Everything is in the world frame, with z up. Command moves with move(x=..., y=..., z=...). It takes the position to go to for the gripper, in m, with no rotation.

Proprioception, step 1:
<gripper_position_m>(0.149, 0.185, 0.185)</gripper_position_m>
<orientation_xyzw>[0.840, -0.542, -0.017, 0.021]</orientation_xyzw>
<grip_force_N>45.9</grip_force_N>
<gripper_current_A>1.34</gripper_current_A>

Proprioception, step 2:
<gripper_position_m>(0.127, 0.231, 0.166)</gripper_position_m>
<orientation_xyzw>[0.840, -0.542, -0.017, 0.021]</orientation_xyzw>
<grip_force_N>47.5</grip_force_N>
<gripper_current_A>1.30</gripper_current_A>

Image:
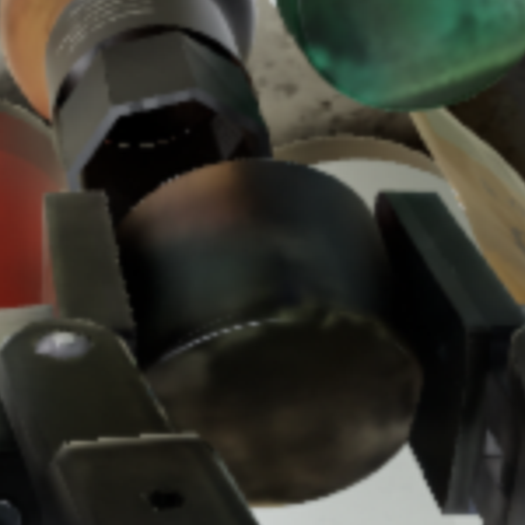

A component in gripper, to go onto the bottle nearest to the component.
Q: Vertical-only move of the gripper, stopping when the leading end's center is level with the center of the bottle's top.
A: move(x=0.127, y=0.231, z=0.153)
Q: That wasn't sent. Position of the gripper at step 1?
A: (0.149, 0.185, 0.185)
